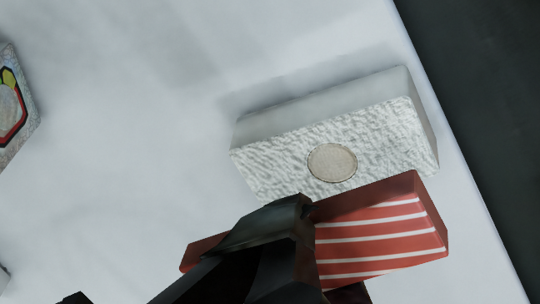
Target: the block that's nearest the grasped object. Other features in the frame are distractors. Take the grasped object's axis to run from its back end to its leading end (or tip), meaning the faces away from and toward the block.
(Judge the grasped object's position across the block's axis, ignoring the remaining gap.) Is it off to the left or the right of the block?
left

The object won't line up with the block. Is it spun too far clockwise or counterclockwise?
It's spun 4° too far counterclockwise.

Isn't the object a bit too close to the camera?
Yes

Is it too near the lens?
Yes
